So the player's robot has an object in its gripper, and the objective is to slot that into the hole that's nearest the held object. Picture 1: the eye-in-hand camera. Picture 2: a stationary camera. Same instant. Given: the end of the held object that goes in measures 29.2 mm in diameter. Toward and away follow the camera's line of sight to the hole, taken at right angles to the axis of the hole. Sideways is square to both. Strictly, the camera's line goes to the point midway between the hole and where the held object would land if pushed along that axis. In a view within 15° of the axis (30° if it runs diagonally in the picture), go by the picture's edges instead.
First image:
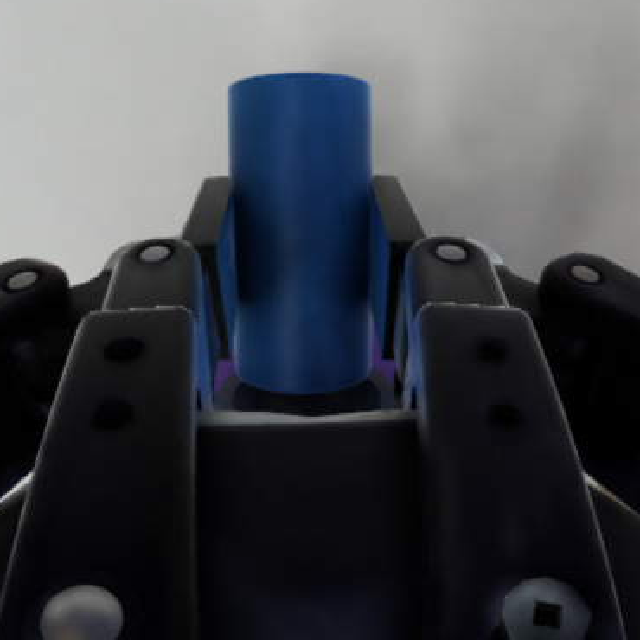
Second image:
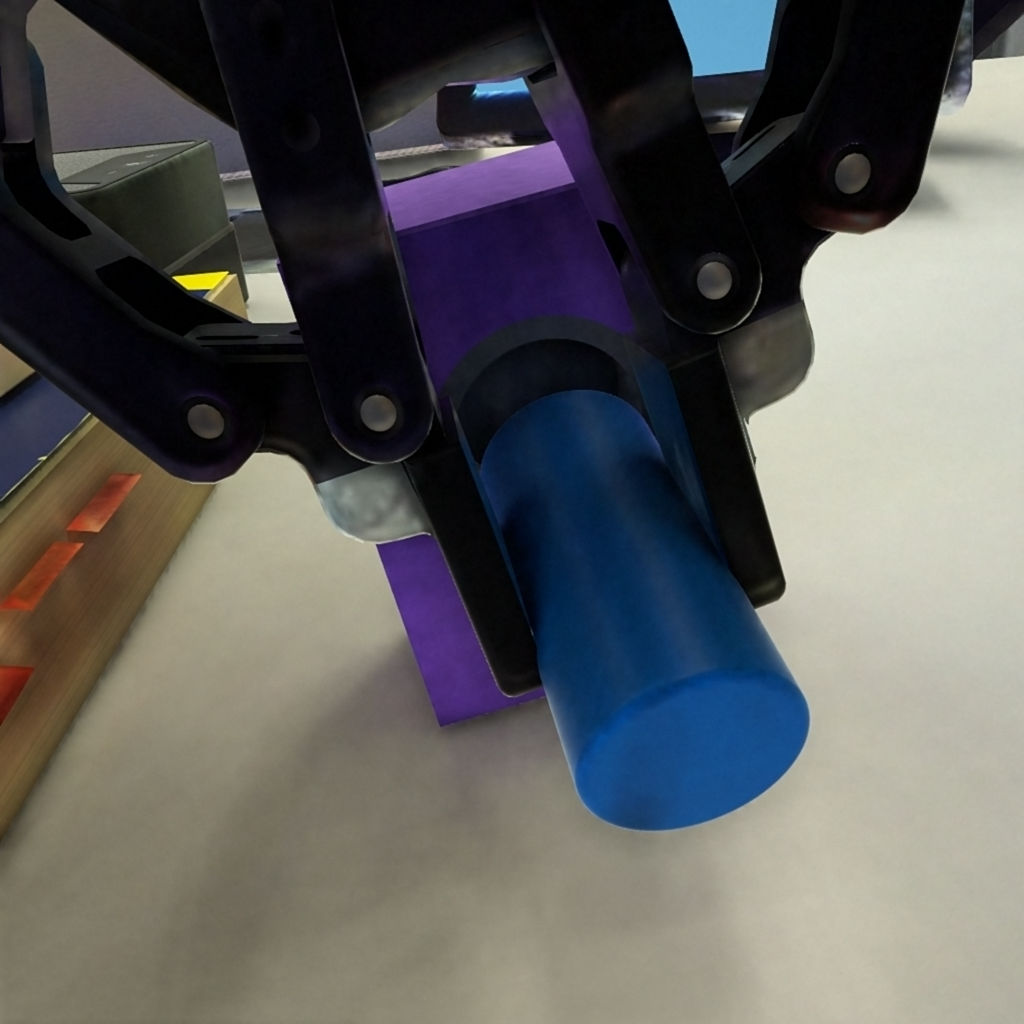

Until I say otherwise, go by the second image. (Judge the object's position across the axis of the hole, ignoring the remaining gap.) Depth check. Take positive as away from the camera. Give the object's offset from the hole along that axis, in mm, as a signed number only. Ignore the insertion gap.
+4.9
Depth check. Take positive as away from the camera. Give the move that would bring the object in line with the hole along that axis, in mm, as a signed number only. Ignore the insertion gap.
-4.9
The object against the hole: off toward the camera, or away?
away
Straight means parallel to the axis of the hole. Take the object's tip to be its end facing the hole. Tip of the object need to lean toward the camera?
No
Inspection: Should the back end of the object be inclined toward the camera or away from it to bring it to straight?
The back end should be inclined 11° toward the camera.
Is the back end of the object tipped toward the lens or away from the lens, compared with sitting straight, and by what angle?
Away from the lens, 11°
